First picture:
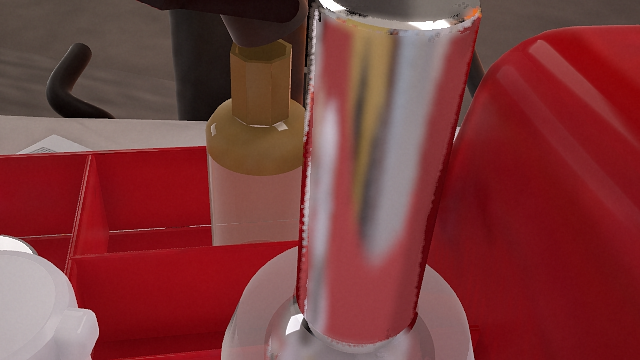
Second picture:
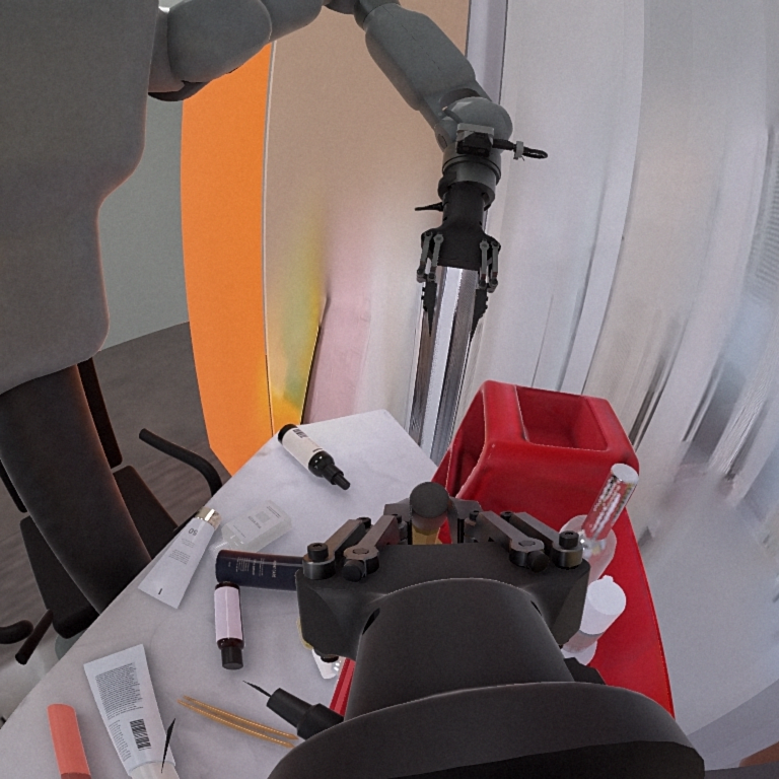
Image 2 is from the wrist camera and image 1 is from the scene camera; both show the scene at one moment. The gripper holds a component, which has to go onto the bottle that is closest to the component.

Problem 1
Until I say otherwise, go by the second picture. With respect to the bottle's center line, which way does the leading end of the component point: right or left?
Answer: right
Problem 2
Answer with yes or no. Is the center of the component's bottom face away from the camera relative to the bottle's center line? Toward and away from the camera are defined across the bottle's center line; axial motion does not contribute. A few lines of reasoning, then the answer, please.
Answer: The second picture: leading end at x=428, y=513, bottle at x=426, y=524
The first picture: leading end at x=271, y=26, bottle at x=261, y=48
Let g be the gap along the axis, d the offset away from the second picture's camera, and s the offset to the right in the second picture
s ≈ 0.0 mm
In the second picture it looks 6.6 mm out along the axis: 0.67 g + 0.74 d = 6.6
In the first picture it looks 2.8 mm across the axis (right is positive): 1.0 d + 0.09 s = 2.8
Solving: g = 6.8 mm, d = 2.8 mm
So: yes
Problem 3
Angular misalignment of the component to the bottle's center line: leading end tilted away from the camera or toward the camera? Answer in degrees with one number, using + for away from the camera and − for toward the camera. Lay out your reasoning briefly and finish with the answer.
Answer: Leading end at x=428, y=513
20 mm back along its center line: x=429, y=501
If it were straight, that would be at x=433, y=489
The difference has a component of 10.0 px toward the camera
At about 1.24 px/mm, that's 10.0 / 1.24 = 8.1 mm
Its top leans asin(8.1 / 20) = 24° that way, so its leading end points away from the camera
So: 24
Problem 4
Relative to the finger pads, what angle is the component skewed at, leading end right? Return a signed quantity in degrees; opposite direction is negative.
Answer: 0
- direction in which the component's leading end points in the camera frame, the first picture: [0.35, 0.72, 0.60]
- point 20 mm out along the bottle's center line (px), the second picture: x=430, y=501
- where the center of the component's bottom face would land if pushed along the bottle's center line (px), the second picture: x=426, y=521
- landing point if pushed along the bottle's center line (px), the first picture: x=271, y=48
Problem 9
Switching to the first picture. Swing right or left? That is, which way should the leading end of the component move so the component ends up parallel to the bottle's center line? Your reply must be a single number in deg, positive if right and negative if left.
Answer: -24
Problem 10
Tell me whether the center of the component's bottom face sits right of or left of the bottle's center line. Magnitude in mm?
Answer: right, 2.8 mm
